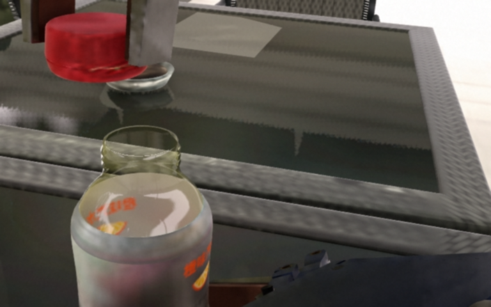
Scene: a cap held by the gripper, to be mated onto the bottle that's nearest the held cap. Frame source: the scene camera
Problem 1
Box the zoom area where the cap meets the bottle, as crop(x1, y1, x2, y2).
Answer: crop(0, 0, 260, 260)
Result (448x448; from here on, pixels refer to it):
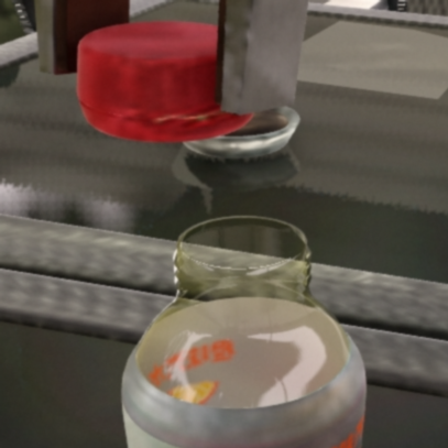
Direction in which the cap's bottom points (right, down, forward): [-0.06, 0.89, 0.45]
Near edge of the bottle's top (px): (246, 270)

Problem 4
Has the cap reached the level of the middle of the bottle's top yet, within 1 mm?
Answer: No
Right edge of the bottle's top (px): (307, 239)

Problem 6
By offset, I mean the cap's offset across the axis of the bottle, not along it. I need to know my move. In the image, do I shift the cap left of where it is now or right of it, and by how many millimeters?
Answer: Right of it, 14.8 mm

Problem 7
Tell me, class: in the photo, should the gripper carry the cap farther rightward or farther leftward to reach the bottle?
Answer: It should carry it farther rightward.

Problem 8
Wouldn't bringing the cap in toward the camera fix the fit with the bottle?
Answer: Yes

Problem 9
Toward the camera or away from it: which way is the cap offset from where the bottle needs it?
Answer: Away
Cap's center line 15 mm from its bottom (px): (167, 51)
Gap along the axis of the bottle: 25.8 mm
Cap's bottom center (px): (171, 116)

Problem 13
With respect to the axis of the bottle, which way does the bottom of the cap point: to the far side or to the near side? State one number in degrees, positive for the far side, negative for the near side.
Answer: 0
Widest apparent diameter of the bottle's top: 131 px
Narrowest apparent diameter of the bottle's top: 54 px

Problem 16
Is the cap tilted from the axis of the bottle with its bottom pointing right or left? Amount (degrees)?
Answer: 0 deg
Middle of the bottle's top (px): (242, 241)
